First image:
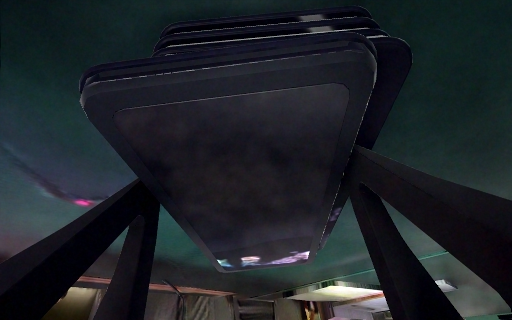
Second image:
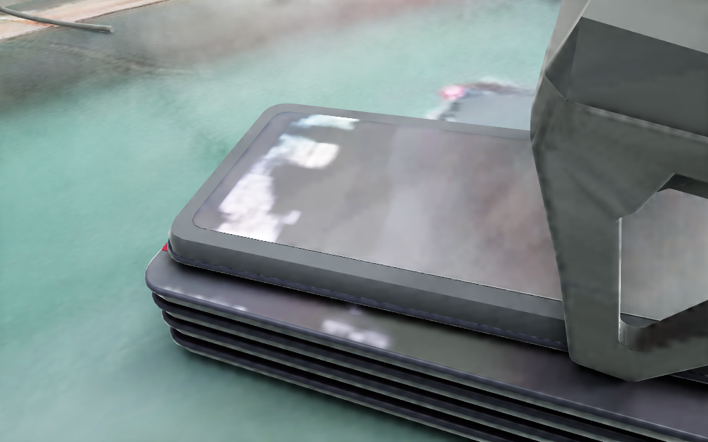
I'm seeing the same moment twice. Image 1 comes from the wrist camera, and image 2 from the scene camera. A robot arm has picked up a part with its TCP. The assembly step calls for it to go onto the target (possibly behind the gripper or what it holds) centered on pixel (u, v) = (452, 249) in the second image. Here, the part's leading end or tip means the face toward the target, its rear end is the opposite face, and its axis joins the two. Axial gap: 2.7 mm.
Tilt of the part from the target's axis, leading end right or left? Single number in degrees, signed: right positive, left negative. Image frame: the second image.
0

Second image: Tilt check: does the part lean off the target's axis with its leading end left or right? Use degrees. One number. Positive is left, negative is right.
0

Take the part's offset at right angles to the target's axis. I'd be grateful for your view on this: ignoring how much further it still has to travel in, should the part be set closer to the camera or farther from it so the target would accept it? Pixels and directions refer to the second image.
closer

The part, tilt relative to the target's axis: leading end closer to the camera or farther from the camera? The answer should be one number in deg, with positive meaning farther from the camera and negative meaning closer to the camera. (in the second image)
+1

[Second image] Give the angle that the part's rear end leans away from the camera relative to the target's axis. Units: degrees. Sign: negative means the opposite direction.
-1

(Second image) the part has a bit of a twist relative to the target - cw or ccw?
ccw

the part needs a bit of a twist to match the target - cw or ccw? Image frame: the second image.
cw

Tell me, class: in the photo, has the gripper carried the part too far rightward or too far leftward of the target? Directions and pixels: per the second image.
It has carried it too far rightward.
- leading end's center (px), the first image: [255, 210]
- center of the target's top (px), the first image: [275, 207]
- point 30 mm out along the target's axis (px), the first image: [282, 267]
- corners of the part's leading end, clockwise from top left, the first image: [62, 66], [385, 24], [313, 253], [217, 263]
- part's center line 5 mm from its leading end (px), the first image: [256, 219]
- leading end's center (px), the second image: [474, 220]
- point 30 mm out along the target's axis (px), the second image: [453, 162]
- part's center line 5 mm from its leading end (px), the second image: [475, 207]
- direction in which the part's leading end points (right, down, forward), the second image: [0.10, 0.73, 0.68]
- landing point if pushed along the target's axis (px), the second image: [474, 227]
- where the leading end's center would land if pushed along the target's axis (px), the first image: [255, 205]

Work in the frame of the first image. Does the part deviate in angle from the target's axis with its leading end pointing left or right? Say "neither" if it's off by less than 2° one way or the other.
neither
